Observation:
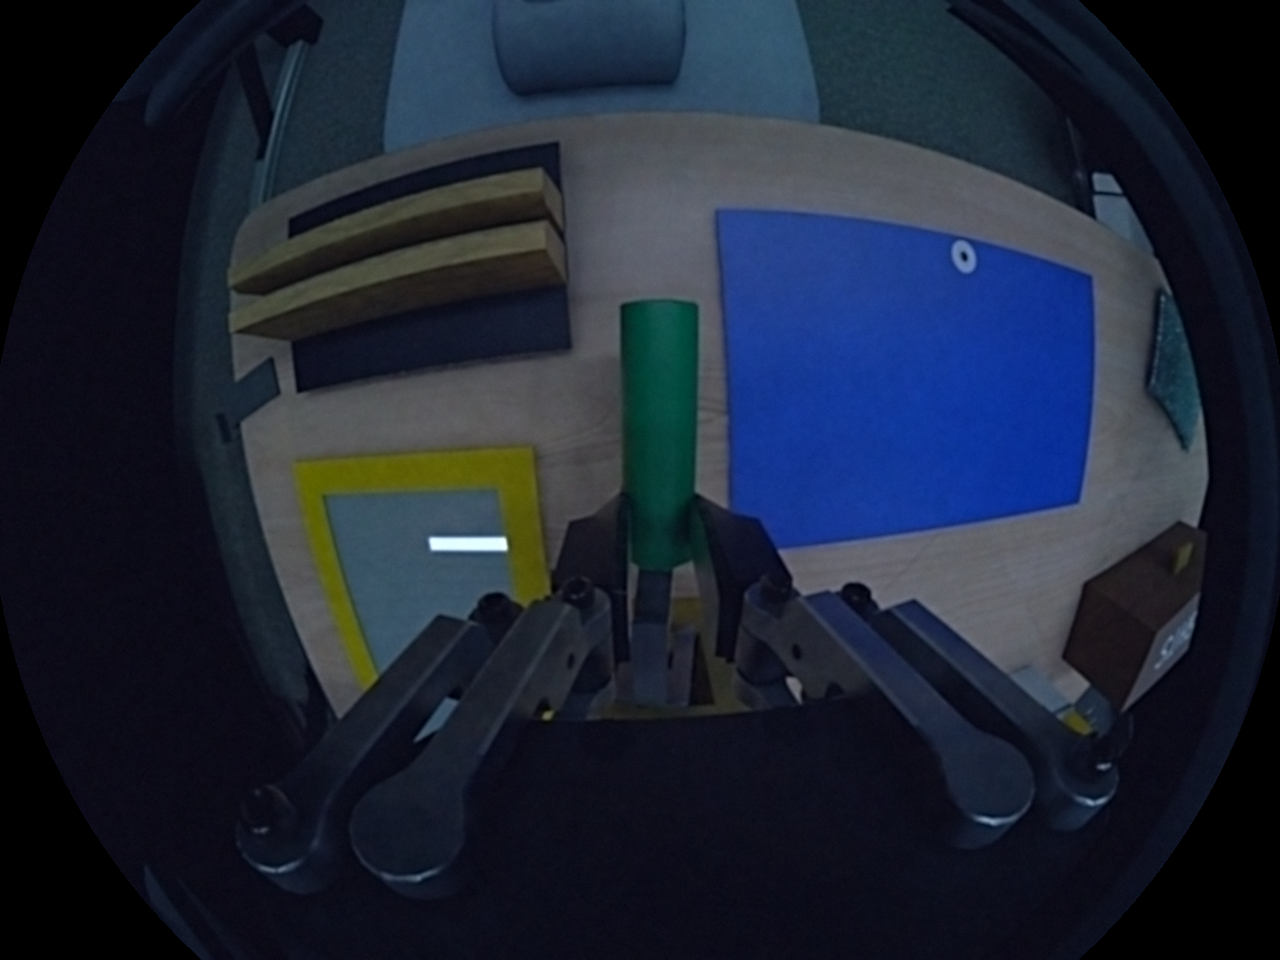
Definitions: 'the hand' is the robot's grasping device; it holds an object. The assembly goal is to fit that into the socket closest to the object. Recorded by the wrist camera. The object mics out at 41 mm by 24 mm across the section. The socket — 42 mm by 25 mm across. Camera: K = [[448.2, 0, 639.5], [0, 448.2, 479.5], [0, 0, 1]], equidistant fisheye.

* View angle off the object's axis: 48 degrees
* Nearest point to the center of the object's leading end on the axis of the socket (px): [671, 660]

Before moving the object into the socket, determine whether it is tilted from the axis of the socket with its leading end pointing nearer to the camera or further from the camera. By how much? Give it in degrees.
Further, 2 degrees

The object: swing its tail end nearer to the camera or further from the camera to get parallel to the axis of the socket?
Further

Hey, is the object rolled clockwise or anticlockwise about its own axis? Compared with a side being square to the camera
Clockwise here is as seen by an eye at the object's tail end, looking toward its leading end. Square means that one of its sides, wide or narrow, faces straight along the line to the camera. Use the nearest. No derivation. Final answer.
Clockwise
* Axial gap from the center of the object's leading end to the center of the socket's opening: 2 mm

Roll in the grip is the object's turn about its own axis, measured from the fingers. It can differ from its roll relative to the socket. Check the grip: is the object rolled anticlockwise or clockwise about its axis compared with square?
Clockwise
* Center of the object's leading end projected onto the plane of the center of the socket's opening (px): [656, 669]
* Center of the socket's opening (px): [671, 665]

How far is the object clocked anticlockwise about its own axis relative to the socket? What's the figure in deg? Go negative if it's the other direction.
-9

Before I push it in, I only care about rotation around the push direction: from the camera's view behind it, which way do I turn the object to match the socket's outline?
Counterclockwise

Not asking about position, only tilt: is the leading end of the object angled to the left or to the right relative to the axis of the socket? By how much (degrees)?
0 degrees

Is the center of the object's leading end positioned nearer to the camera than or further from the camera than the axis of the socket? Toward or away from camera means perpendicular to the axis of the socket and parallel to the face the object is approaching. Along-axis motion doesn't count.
Nearer

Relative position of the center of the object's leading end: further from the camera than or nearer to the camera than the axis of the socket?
Nearer
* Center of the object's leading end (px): [656, 665]
